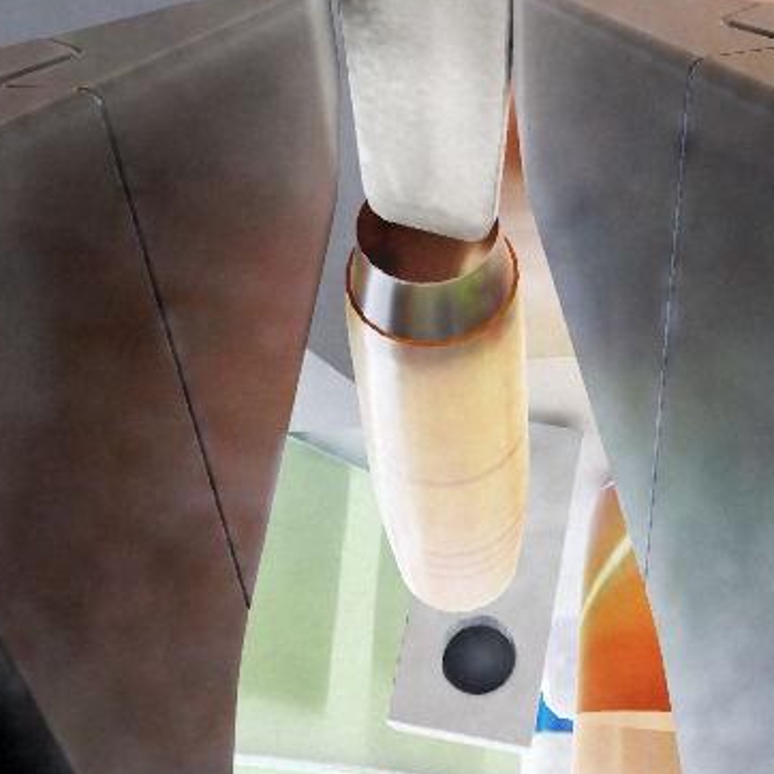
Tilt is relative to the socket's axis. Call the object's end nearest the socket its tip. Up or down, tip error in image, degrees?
Down 10°
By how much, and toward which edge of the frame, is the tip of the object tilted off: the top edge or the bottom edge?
10° toward the bottom edge
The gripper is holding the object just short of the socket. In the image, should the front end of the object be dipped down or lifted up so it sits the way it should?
up
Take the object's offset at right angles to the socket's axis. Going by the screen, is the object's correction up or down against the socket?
The correction is up on the screen.
